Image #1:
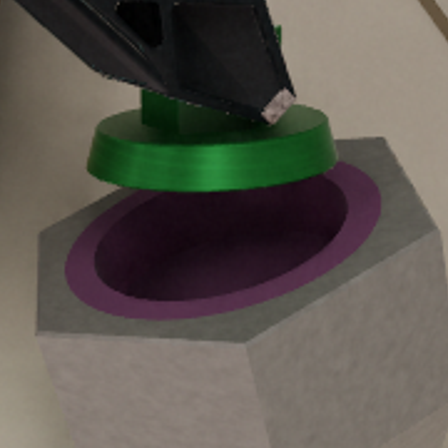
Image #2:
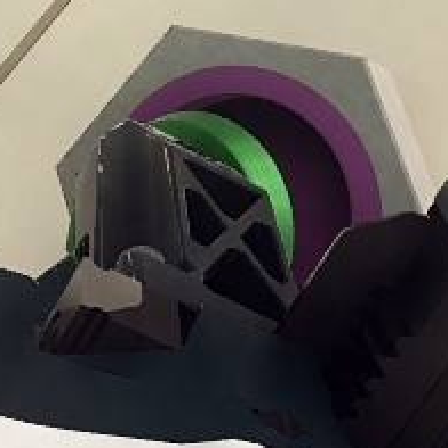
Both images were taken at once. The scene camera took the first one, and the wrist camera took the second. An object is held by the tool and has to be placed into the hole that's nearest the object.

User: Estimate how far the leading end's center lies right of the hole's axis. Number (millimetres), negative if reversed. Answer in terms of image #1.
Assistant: +1.5

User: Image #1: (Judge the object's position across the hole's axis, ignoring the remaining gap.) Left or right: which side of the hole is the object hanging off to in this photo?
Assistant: right

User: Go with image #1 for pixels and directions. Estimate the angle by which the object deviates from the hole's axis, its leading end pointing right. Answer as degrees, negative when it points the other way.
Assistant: -13

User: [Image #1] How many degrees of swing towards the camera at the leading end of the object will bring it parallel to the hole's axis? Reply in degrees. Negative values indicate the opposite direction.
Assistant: -11

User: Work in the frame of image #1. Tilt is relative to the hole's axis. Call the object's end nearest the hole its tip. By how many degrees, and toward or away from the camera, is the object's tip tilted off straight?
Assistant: 11 degrees, toward the camera.

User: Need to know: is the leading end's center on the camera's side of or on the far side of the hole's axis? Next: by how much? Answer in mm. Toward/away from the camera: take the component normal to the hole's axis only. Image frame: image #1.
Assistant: far side, 5.5 mm

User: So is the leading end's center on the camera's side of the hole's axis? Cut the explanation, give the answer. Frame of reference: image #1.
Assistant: no

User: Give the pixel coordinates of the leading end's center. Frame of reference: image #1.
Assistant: (209, 164)

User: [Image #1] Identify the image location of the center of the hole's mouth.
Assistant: (216, 230)

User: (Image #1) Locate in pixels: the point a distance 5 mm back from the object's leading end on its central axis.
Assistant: (209, 134)

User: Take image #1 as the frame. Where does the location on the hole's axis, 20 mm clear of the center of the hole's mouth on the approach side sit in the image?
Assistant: (190, 123)

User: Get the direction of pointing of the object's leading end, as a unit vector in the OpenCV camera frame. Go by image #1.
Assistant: [0.07, 0.92, 0.40]

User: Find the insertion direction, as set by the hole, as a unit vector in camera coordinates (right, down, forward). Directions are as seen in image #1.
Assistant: [0.32, 0.79, 0.52]

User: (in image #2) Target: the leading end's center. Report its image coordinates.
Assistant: (191, 228)

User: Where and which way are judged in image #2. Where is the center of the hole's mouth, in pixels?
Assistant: (232, 209)

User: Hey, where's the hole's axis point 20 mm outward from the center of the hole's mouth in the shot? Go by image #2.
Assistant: (200, 213)

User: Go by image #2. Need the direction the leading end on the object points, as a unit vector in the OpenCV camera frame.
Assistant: [0.67, 0.12, 0.74]

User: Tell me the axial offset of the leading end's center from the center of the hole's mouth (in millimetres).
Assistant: 9.7 mm

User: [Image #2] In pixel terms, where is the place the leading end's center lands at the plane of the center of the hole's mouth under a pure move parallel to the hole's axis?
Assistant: (207, 225)

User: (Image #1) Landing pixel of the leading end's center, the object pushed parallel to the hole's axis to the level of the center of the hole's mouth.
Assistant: (221, 213)
